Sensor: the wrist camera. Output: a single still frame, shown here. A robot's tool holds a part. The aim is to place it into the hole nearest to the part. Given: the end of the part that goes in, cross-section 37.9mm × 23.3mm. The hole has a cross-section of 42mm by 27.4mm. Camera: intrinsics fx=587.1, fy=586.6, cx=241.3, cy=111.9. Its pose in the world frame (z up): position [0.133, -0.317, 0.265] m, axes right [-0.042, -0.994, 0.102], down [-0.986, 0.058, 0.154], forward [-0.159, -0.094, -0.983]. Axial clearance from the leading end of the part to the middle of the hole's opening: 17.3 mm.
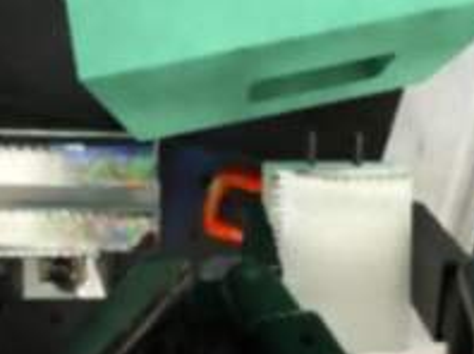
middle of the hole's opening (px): [318, 79]
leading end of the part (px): [334, 132]
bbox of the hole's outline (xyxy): [247, 51, 400, 104]
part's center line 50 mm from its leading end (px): [333, 314]
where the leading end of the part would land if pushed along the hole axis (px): [319, 73]

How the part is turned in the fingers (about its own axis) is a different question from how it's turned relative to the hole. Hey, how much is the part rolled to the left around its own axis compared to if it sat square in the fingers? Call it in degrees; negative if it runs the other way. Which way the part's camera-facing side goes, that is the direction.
0

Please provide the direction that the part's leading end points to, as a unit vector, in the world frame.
[0.99, -0.07, -0.15]

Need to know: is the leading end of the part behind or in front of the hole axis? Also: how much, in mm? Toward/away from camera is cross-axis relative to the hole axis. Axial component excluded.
Hard to tell from this view: somewhere between 16 mm in front and 2 mm in front. A closer look or another angle would help.

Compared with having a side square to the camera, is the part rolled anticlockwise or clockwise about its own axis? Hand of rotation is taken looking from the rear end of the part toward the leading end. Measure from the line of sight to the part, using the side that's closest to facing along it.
clockwise

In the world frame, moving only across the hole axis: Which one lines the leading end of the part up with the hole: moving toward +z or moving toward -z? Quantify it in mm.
Unclear from this view: probably between 15 mm -z and 4 mm -z. A closer look or another angle would help.

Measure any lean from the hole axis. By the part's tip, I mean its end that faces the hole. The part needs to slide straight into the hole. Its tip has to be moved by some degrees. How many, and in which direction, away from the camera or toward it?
10 degrees, away from the camera.

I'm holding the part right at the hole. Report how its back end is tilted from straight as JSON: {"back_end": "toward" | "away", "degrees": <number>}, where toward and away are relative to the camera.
{"back_end": "away", "degrees": 10}

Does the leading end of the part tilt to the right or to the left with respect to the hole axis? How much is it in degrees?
right, 14°

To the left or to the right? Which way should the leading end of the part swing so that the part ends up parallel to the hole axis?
left

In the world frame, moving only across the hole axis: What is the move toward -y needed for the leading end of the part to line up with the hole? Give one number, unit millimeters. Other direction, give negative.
1
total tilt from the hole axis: 17°
